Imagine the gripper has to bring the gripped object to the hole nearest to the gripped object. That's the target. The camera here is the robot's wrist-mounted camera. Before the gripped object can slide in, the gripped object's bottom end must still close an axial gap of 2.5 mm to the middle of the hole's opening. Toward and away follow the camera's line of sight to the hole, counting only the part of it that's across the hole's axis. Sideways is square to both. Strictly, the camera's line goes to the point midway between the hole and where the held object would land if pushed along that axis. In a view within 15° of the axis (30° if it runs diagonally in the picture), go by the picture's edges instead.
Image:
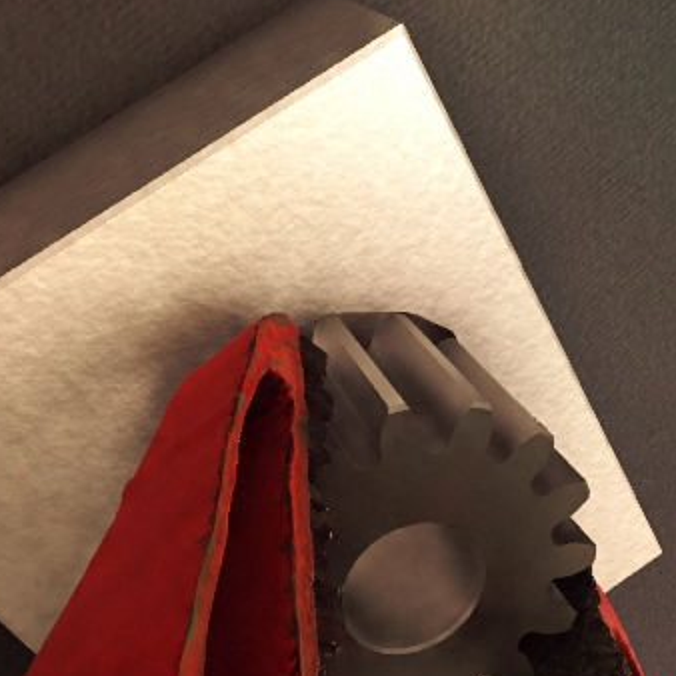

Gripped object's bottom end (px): (344, 469)
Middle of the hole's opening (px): (351, 473)
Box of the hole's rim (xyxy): [174, 312, 509, 616]
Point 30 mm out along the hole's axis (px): (441, 627)
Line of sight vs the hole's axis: 37°
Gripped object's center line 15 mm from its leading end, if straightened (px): (385, 539)
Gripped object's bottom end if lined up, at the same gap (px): (357, 483)
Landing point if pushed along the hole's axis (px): (338, 458)
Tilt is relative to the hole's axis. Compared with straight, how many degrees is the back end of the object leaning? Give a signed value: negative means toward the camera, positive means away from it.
-3°
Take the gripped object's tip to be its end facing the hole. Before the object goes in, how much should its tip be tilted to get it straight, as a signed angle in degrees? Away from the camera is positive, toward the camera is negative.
-3°
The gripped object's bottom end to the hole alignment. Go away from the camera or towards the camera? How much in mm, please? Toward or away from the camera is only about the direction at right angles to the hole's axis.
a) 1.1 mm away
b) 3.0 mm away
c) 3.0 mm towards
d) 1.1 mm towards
b
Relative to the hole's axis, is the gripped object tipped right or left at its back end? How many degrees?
0°
